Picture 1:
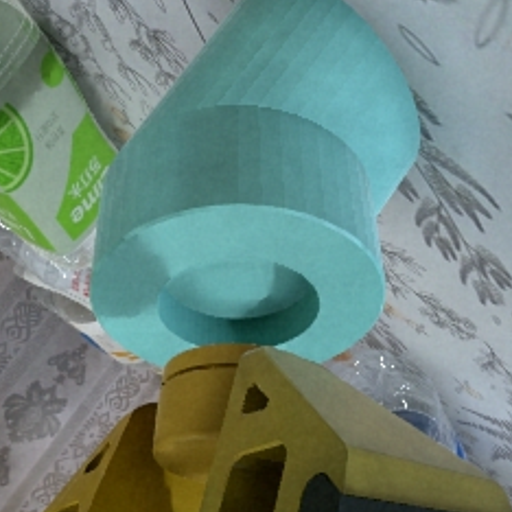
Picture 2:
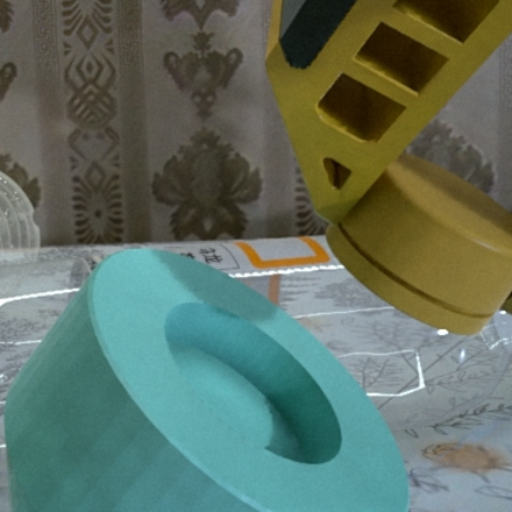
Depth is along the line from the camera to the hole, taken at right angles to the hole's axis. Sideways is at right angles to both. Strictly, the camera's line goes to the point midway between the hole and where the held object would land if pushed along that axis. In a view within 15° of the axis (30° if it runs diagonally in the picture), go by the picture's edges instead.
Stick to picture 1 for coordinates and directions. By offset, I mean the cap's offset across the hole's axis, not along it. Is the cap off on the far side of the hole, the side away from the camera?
No
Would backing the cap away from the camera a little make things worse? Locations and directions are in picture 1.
No
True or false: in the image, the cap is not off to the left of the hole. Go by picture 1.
True
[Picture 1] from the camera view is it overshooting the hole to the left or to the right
to the right
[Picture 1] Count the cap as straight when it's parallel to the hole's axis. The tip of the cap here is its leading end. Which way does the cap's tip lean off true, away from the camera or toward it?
Toward
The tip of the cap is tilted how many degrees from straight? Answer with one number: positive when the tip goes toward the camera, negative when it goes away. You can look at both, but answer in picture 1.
+4°
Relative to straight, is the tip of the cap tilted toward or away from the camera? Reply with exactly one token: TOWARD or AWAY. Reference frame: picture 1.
TOWARD
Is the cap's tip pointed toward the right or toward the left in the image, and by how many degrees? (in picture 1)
Toward the right, 5°
